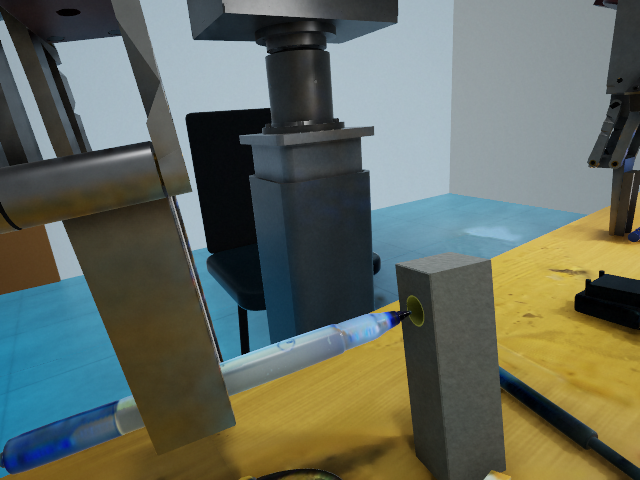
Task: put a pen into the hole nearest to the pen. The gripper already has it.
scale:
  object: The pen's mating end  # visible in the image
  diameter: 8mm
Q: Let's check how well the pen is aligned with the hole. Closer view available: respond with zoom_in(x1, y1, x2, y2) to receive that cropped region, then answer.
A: zoom_in(330, 260, 430, 360)
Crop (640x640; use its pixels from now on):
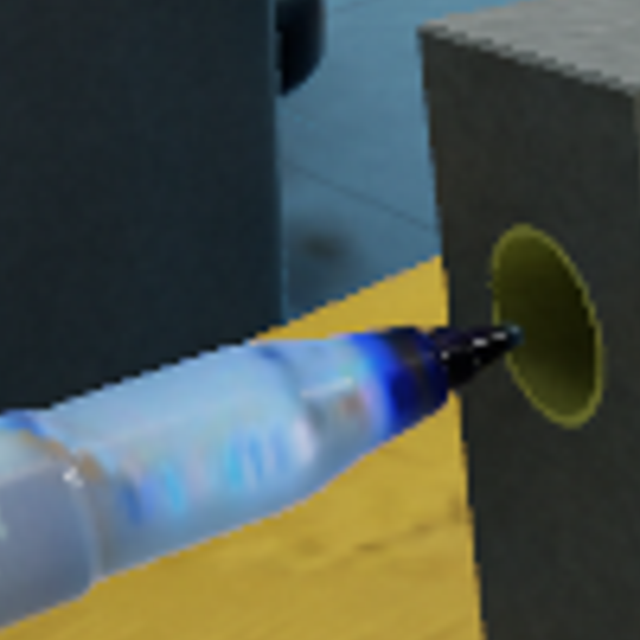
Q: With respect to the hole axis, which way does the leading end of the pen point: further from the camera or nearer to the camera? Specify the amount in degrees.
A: nearer, 3°
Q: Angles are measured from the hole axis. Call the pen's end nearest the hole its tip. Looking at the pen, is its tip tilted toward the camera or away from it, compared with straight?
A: toward
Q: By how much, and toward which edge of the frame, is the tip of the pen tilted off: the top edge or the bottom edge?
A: 5° toward the top edge
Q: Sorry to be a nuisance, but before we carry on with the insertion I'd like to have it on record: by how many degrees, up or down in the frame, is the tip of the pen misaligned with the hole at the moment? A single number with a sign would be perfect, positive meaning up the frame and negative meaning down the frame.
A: +5°
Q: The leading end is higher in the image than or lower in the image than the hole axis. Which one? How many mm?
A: 0.0 mm
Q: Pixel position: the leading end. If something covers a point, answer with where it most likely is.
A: [520, 332]
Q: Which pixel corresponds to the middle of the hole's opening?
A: [544, 325]
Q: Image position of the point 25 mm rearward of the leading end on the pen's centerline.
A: [108, 481]
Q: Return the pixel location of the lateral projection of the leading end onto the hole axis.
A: [520, 331]
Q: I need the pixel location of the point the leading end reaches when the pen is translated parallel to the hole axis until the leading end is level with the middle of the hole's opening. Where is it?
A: [545, 325]
